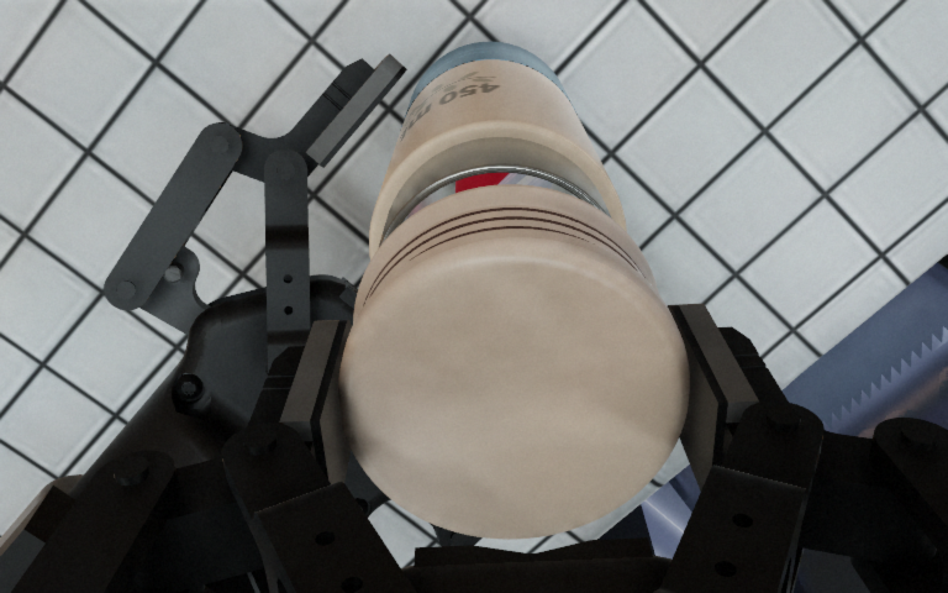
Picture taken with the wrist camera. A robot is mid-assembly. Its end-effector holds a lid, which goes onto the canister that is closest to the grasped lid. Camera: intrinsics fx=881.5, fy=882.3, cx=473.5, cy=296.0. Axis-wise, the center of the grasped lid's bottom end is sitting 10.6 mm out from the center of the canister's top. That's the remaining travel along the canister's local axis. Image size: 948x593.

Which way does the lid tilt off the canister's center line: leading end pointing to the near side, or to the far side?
Near side
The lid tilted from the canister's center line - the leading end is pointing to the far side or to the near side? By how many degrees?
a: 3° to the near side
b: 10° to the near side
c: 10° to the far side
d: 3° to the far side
a
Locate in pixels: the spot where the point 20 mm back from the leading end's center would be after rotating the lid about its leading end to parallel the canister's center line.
[510, 373]
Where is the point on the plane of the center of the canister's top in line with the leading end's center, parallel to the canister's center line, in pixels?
[505, 307]
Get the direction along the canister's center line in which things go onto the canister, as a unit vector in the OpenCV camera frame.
[0.00, -0.40, 0.92]
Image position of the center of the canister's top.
[500, 289]
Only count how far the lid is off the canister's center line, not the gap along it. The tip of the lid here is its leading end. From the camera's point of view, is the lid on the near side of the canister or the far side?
The far side.
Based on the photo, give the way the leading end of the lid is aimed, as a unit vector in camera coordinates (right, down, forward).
[-0.02, -0.45, 0.89]
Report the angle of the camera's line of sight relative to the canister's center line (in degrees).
23°
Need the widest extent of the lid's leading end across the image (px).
306 px
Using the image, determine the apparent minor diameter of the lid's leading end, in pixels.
267 px
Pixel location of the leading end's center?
[507, 328]
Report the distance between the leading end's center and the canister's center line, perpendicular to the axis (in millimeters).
4.5 mm
